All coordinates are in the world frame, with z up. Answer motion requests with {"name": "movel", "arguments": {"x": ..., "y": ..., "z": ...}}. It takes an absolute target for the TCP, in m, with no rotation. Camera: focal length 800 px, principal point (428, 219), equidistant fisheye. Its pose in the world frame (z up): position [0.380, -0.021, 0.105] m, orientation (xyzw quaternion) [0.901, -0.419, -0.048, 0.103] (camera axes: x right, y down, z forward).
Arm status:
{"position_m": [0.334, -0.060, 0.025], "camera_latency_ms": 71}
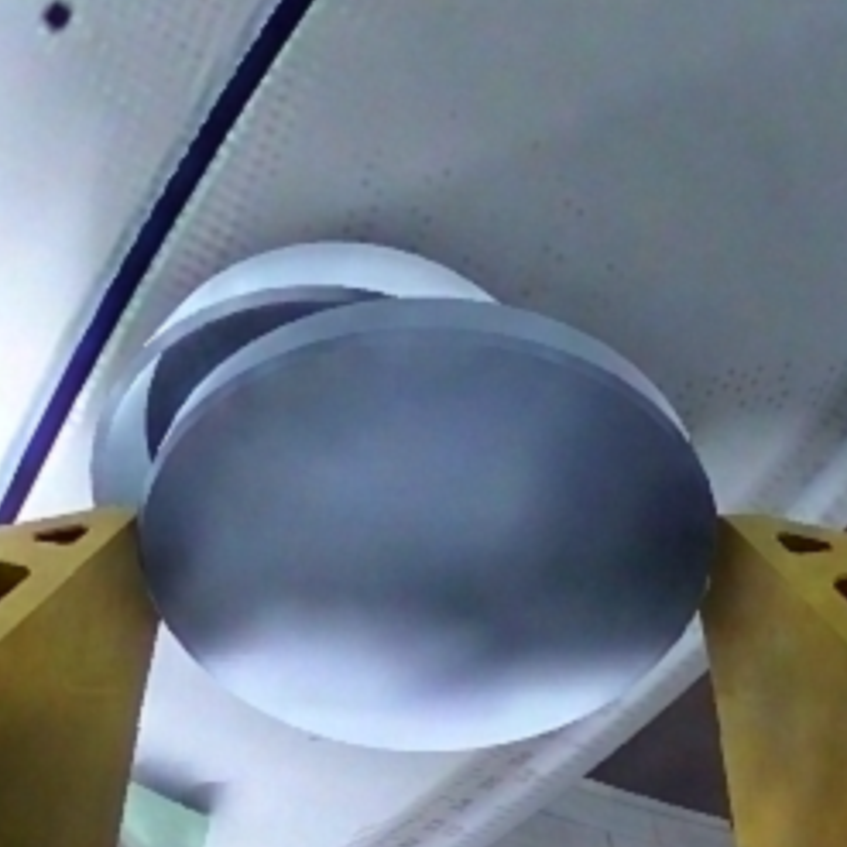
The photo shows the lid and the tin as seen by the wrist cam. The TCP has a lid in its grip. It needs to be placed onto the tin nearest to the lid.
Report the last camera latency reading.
71 ms
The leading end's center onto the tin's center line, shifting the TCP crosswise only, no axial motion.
{"name": "movel", "arguments": {"x": 0.326, "y": -0.050, "z": 0.025}}
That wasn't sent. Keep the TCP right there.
{"name": "movel", "arguments": {"x": 0.334, "y": -0.060, "z": 0.025}}
